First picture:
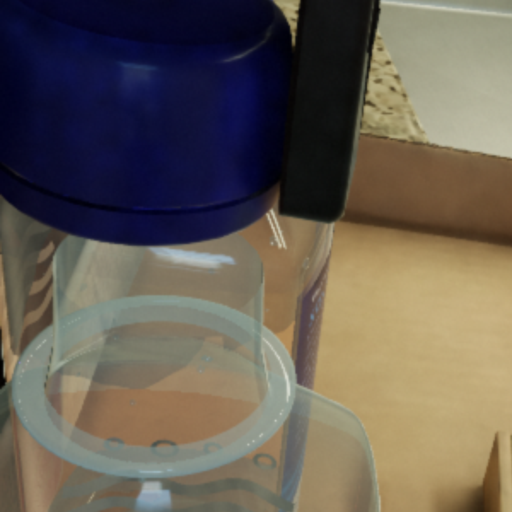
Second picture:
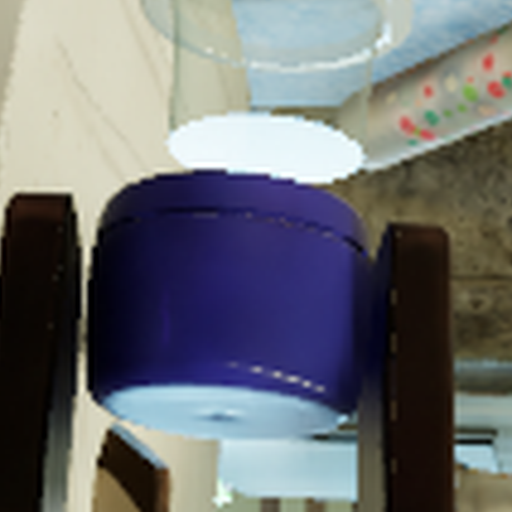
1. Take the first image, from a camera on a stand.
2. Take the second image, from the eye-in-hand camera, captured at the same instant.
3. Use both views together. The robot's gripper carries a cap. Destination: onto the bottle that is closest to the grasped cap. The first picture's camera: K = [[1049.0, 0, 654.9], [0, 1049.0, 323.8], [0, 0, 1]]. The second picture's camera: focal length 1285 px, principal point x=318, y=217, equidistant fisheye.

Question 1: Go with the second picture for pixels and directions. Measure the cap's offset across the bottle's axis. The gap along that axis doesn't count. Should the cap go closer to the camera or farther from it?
Farther
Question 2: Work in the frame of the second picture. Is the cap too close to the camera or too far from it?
Too close
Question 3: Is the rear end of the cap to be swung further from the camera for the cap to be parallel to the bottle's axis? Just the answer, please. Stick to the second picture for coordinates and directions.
Yes
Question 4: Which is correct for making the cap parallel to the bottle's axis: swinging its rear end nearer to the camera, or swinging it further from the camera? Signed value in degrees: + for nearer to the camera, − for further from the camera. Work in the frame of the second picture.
-4
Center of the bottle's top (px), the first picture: x=162, y=265
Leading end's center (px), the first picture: x=142, y=178
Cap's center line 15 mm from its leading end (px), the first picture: x=144, y=56
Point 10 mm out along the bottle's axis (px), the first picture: x=163, y=195
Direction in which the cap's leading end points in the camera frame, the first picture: [-0.28, 0.80, 0.53]
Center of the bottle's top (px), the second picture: x=265, y=153
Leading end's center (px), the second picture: x=235, y=222
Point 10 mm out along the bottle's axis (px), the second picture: x=259, y=235
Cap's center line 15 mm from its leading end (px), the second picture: x=225, y=351
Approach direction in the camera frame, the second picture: [0.06, -0.95, 0.31]
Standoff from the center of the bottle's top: 0.97 cm
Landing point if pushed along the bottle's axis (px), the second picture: x=241, y=141
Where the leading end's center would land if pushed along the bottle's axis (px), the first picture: x=142, y=245
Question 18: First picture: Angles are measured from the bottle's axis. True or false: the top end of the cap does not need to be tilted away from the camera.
True
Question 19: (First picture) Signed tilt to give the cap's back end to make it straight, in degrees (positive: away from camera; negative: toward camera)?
-4°
